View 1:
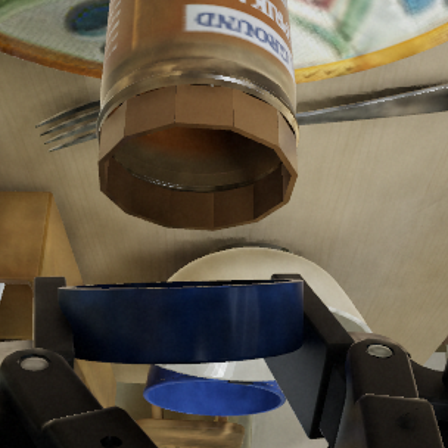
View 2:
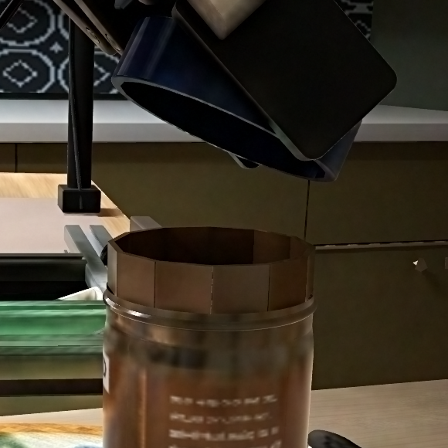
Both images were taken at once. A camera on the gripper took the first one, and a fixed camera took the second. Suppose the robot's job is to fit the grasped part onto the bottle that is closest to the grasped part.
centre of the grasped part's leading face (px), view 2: [221, 131]
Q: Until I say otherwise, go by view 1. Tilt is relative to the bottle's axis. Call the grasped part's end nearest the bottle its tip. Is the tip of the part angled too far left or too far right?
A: Too far left
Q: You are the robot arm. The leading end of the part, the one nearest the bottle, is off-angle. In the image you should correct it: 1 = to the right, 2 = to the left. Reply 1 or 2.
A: 1
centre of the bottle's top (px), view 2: [211, 242]
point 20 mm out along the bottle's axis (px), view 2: [215, 149]
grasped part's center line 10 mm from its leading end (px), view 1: [181, 332]
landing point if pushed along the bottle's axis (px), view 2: [216, 244]
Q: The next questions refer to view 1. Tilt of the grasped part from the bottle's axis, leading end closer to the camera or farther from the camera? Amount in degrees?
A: closer, 24.9°
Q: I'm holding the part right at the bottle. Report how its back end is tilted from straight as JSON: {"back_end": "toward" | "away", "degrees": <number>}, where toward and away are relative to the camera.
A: {"back_end": "away", "degrees": 24.9}
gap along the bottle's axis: 23.9 mm
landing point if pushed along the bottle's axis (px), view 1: [185, 184]
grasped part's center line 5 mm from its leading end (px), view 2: [231, 109]
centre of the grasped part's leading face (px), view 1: [180, 283]
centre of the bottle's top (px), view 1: [196, 183]
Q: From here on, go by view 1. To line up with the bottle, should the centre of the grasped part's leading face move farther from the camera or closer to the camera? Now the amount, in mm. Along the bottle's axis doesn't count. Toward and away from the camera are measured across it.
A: closer, 0.3 mm
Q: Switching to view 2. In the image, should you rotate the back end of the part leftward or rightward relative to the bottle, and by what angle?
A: Leftward, 21.7°
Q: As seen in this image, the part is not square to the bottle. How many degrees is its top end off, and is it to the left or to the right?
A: 21.7 degrees, to the right
